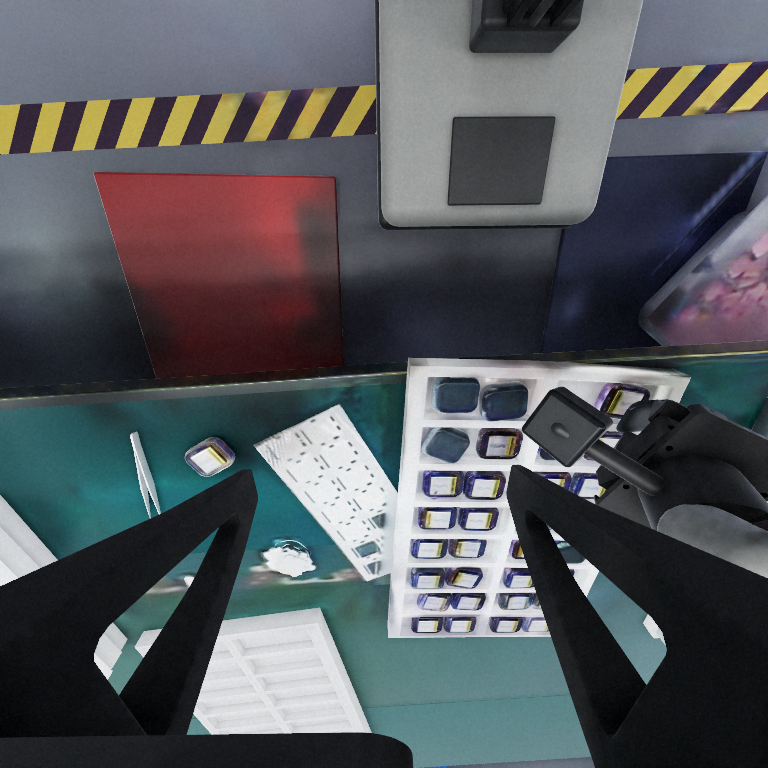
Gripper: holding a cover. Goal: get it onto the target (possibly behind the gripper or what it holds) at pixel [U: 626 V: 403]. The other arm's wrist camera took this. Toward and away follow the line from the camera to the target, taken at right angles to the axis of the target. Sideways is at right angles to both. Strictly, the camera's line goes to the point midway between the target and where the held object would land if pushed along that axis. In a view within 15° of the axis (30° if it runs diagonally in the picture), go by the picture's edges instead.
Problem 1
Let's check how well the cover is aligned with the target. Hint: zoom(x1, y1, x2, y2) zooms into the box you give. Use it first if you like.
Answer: zoom(560, 330, 690, 460)
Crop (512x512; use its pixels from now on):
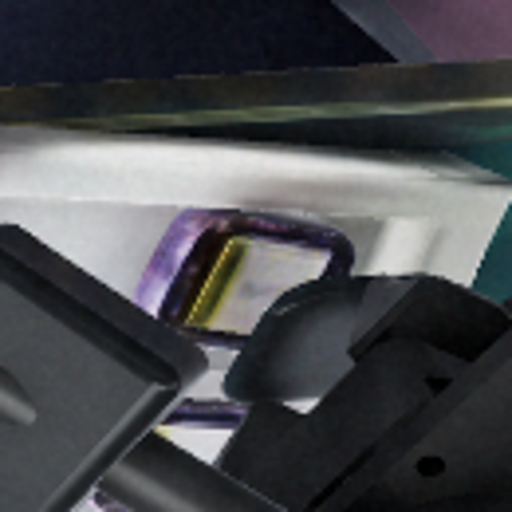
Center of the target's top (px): [260, 290]
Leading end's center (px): [328, 338]
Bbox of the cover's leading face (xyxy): [205, 270, 457, 403]
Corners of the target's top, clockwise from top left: [232, 236], [337, 252], [286, 342], [184, 327]
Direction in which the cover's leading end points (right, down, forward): [-0.14, -0.57, 0.81]
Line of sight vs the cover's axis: 60 degrees
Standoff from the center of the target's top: 26.8 mm
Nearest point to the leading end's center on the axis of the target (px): [338, 343]
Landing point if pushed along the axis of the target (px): [250, 285]
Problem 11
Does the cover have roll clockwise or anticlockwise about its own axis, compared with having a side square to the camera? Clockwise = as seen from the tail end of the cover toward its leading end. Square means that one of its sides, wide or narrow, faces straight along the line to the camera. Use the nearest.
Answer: Anticlockwise
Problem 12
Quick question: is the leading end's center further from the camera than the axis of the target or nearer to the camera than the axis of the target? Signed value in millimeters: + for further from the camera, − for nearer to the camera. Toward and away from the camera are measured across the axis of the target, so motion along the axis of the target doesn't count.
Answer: -3.3
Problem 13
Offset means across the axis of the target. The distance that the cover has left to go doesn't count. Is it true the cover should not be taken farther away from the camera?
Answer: No
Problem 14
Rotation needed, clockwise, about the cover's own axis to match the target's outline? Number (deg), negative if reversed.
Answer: 8
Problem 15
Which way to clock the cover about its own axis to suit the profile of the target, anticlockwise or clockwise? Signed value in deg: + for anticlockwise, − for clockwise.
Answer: -8
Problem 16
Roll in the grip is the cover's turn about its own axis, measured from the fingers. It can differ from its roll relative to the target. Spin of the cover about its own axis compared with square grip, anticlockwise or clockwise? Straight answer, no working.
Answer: Anticlockwise
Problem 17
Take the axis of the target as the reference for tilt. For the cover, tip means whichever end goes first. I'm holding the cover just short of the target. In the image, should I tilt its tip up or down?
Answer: Down
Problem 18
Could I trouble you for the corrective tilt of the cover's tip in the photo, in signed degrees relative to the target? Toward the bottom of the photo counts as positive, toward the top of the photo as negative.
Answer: +5°
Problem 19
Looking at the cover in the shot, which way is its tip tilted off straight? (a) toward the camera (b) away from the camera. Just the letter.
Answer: a
